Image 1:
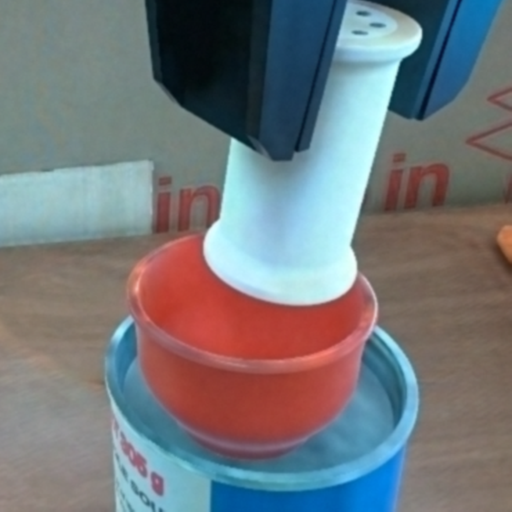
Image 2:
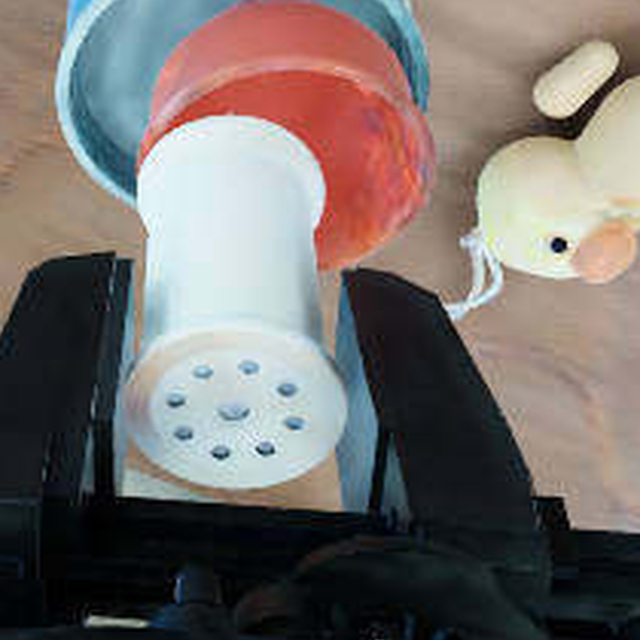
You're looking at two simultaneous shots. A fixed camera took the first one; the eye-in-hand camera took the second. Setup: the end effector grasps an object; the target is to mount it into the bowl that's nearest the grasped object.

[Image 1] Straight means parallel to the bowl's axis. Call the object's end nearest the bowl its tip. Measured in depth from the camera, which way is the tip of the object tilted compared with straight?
Away from the camera
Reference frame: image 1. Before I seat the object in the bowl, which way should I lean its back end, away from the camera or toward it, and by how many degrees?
Away from the camera, by 4 degrees.
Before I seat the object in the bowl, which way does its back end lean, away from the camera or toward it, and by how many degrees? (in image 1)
Toward the camera, by 4 degrees.
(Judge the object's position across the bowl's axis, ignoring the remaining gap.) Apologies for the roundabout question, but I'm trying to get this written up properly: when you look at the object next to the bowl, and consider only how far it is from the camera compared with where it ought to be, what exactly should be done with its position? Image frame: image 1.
Move it closer to the camera
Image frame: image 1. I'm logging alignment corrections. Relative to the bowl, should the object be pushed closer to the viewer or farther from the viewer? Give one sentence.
It should be pushed closer to the viewer.
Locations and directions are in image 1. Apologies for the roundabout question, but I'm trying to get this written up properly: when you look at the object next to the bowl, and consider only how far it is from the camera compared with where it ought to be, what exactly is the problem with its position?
It's too far from the camera
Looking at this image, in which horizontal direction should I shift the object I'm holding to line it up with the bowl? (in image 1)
To the left.
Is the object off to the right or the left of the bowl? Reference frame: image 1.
It's off to the right.
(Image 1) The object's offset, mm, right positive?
5.4 mm
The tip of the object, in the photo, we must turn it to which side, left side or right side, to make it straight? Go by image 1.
right
